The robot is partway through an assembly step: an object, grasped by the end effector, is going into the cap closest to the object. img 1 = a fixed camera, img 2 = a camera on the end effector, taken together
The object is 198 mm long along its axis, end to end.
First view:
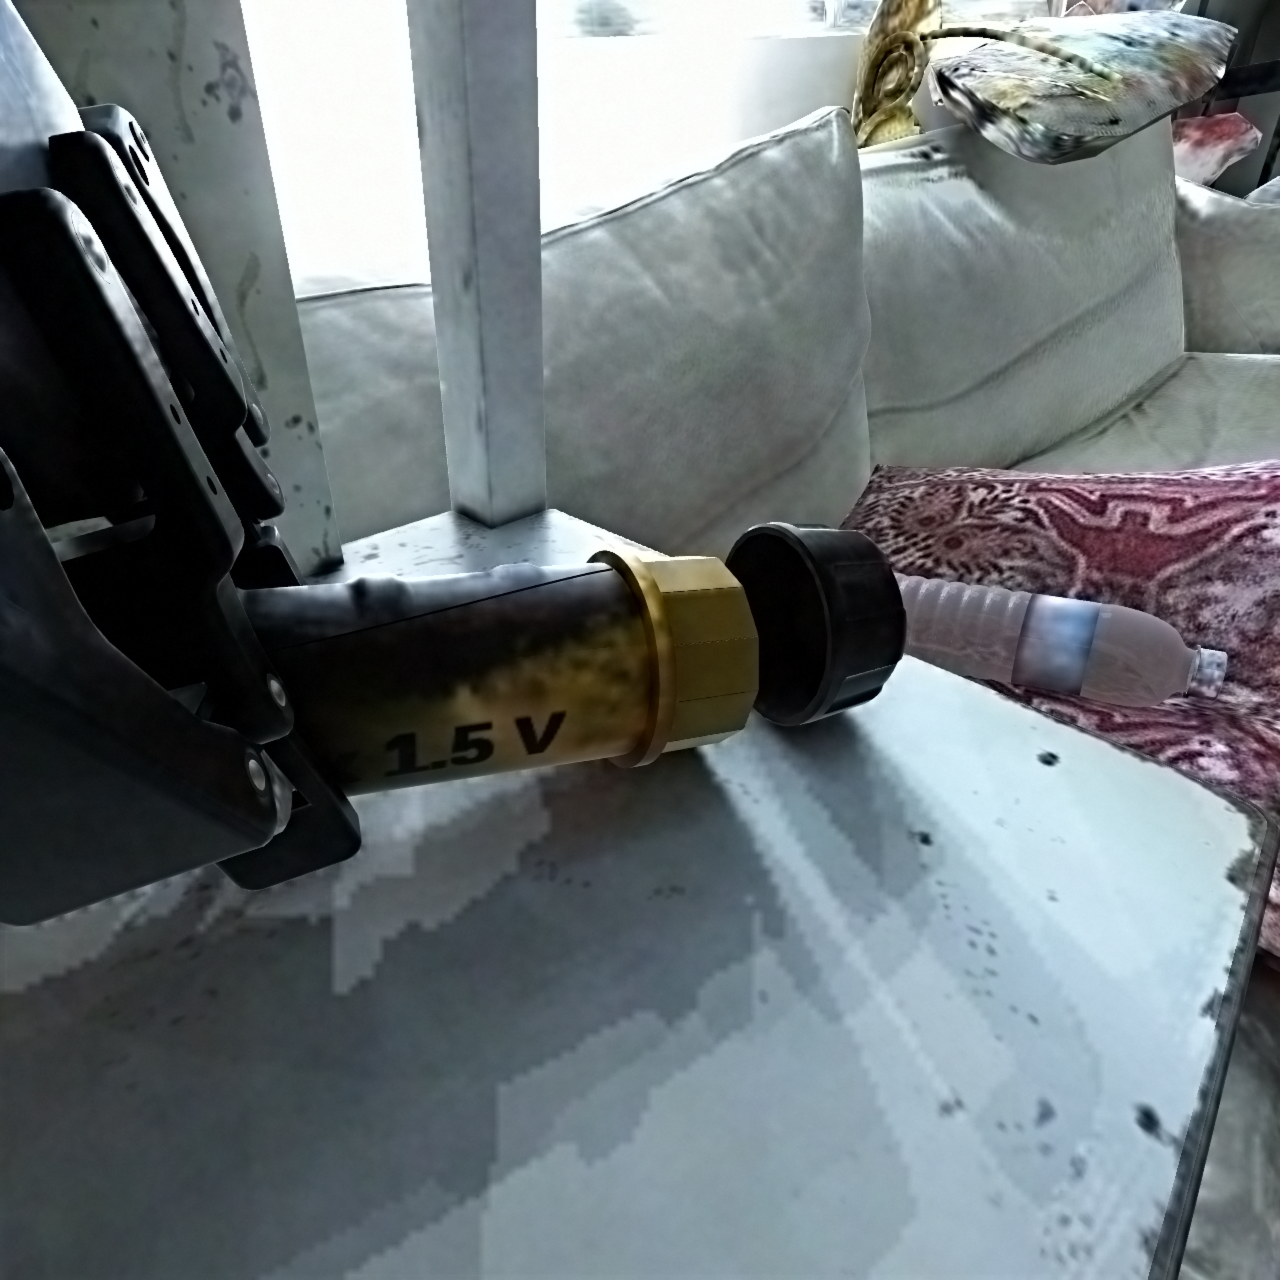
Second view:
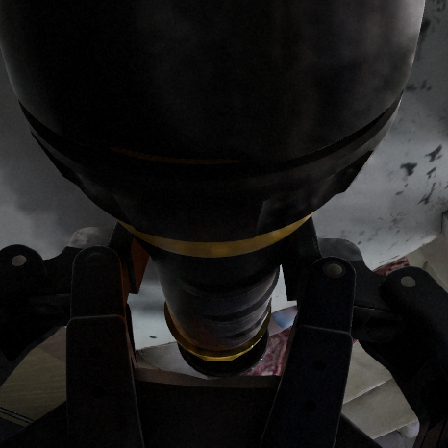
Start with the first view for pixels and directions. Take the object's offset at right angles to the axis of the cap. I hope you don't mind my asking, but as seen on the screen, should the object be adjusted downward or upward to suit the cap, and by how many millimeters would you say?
Upward, 3 mm
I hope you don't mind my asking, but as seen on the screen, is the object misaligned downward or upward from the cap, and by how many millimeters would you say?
Downward, 3 mm
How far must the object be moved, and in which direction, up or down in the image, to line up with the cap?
3 mm up
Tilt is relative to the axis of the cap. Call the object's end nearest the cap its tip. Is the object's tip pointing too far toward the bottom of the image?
Yes
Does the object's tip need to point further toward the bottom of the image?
No
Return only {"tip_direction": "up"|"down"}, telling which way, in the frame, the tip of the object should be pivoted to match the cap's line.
{"tip_direction": "up"}
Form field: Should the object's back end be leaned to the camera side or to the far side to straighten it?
The back end should be leaned 2.2° to the far side.
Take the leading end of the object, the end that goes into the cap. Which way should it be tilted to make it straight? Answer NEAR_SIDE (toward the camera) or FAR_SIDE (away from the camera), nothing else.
NEAR_SIDE
